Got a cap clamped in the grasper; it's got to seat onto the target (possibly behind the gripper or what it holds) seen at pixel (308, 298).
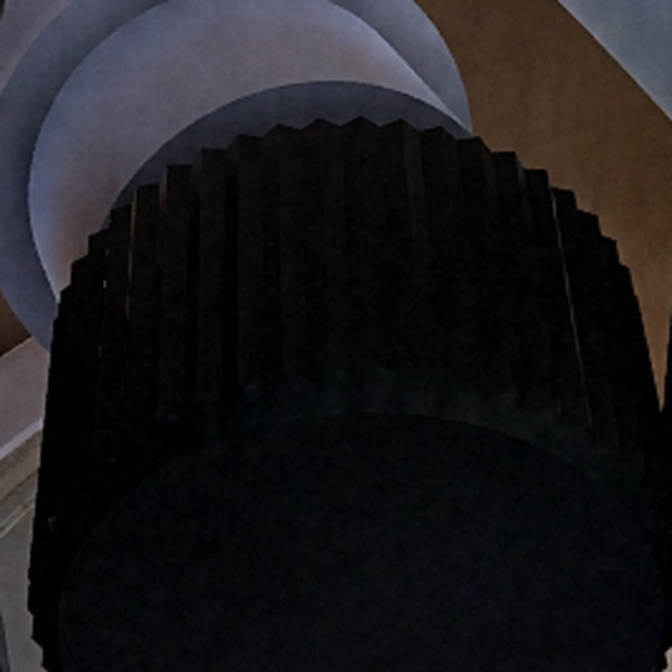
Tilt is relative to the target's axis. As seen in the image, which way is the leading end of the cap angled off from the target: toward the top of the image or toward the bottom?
top
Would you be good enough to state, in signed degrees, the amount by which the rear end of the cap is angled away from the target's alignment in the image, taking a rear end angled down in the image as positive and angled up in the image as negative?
+15.4°
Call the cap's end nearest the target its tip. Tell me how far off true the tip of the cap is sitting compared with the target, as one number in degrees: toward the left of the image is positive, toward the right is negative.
-13.7°
